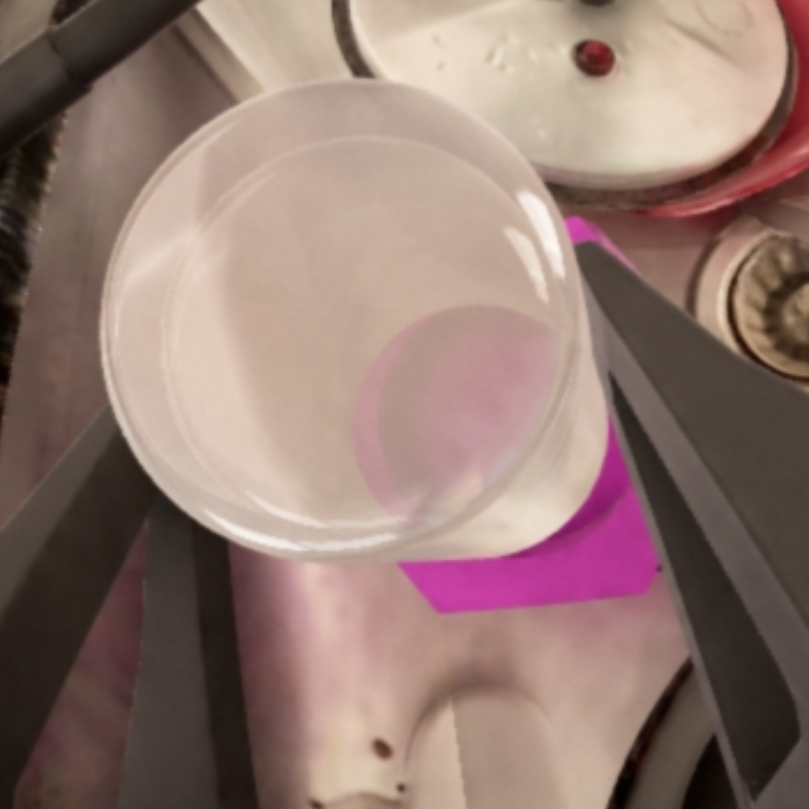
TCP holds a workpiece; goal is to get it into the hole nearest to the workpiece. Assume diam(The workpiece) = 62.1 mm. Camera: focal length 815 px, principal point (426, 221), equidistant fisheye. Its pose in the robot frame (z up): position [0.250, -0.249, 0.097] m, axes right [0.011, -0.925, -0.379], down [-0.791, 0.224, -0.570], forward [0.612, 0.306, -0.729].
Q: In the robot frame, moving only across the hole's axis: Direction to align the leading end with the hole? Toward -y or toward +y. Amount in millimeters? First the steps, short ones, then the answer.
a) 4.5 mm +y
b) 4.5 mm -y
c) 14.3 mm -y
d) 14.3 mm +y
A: Move to the right ≈ 5.0 mm, along [-0.17, -0.98, -0.11]
Move toward the bottom of the picture ≈ 2.1 mm, along [-0.83, 0.20, -0.52]
y: 5.0 × -0.98 + 2.1 × 0.2 = -4.5 mm
Final answer: b
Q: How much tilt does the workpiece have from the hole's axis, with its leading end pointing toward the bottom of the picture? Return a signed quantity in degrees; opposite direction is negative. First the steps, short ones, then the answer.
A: Leading end at (475, 427)
50 mm back along its center line: (451, 409)
If it were straight, that would be at (399, 476)
The difference has a component of 67.3 px toward the top of the picture
At about 5.49 px/mm, that's 67.3 / 5.49 = 12.3 mm
Its back end leans asin(12.3 / 50) = 14° that way, so its leading end points toward the bottom of the picture
Final answer: 14
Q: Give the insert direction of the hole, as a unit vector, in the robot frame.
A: [0.53, 0.00, -0.85]
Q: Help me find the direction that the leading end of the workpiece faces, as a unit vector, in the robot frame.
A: [0.34, 0.22, -0.91]
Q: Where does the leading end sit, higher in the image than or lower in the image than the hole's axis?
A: Higher
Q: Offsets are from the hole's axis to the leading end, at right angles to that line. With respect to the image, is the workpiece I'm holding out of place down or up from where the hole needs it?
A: up
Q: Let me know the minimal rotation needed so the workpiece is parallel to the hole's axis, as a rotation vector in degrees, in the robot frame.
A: [-11, -12, -7]
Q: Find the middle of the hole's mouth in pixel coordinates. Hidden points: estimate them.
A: (505, 429)
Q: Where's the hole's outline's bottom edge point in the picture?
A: (503, 557)
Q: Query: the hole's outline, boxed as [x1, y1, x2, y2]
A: [378, 292, 643, 557]
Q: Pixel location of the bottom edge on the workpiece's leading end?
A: (471, 557)
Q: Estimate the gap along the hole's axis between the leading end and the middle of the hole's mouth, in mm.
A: 9.4
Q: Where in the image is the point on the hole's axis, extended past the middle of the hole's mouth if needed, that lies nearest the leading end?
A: (496, 436)
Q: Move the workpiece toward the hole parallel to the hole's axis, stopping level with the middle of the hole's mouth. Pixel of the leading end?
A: (485, 420)
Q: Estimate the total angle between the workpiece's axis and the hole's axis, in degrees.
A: 18
